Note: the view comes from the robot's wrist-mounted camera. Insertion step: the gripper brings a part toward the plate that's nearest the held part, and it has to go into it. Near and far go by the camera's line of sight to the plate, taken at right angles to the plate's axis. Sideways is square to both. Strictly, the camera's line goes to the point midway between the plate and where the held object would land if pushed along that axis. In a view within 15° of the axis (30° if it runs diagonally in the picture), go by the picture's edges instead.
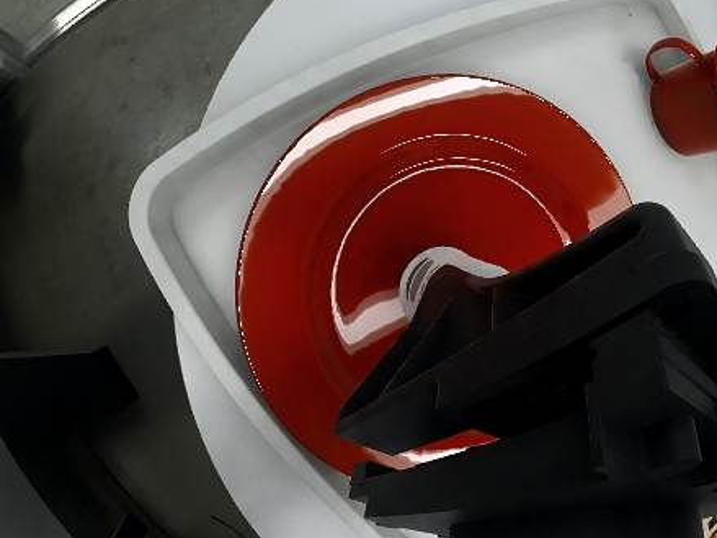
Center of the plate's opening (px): [468, 308]
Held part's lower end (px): [441, 290]
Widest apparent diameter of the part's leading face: 87 px
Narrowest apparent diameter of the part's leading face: 80 px
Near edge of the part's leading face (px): [403, 272]
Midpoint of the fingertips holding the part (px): [475, 292]
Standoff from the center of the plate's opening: 8.8 mm
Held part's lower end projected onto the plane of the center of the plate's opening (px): [437, 288]
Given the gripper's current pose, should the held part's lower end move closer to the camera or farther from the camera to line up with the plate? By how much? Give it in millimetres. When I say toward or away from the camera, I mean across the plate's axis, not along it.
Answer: Farther, 21.1 mm
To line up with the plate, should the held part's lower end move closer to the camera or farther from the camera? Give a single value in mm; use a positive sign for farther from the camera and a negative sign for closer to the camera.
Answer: 21.1
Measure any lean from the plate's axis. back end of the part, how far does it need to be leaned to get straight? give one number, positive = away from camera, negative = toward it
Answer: -7°
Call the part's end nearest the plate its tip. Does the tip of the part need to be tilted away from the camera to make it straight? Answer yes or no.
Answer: yes
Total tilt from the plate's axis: 7°
